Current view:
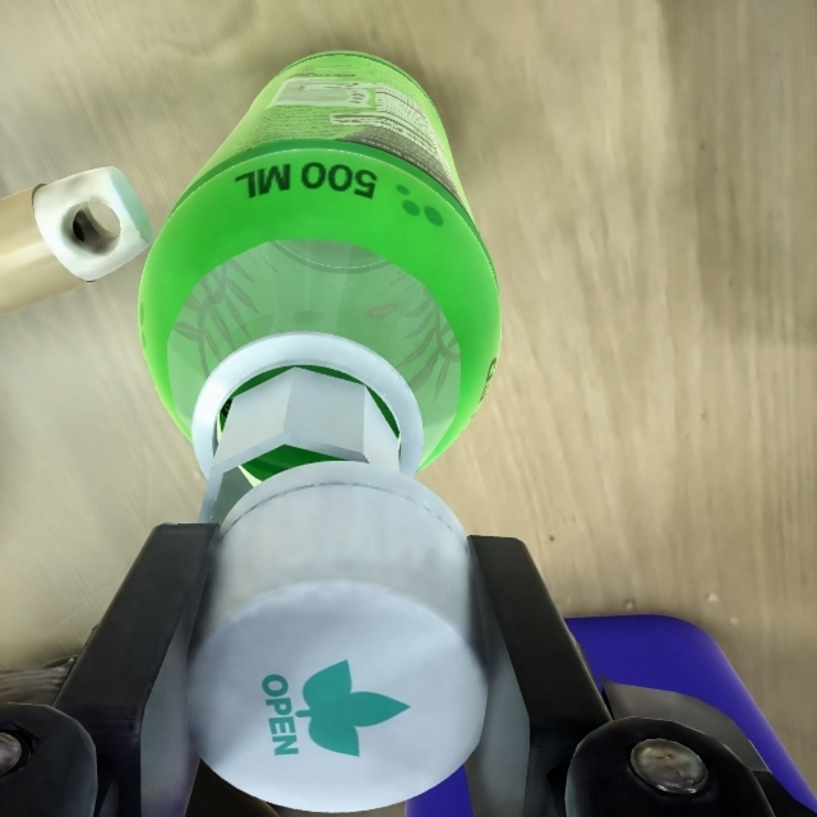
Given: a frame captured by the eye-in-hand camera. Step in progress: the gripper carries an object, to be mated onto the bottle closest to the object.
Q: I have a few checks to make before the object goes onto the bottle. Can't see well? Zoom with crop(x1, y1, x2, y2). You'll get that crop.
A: crop(70, 337, 550, 817)
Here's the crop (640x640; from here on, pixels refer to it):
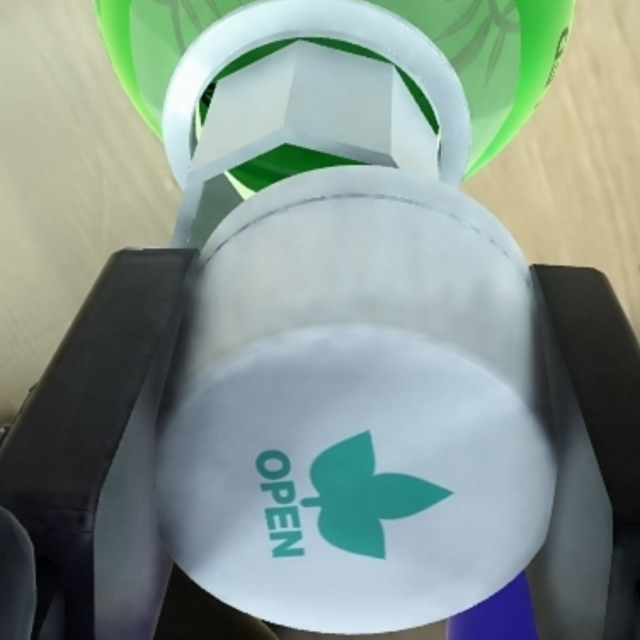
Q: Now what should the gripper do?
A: Move the object 6 mm left and 2 mm towards the camera. Then guide it straight on.
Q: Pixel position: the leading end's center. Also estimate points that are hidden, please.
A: (364, 311)
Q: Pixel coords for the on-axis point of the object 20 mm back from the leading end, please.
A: (353, 491)
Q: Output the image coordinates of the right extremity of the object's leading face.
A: (534, 324)
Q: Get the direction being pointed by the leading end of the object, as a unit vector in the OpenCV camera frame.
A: [-0.03, -0.46, 0.89]
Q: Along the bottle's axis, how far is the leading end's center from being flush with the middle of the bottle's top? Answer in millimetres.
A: 6 mm
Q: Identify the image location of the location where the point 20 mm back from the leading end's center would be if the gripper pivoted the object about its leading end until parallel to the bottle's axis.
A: (354, 496)
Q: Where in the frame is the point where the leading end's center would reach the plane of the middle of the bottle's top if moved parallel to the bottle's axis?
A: (366, 266)
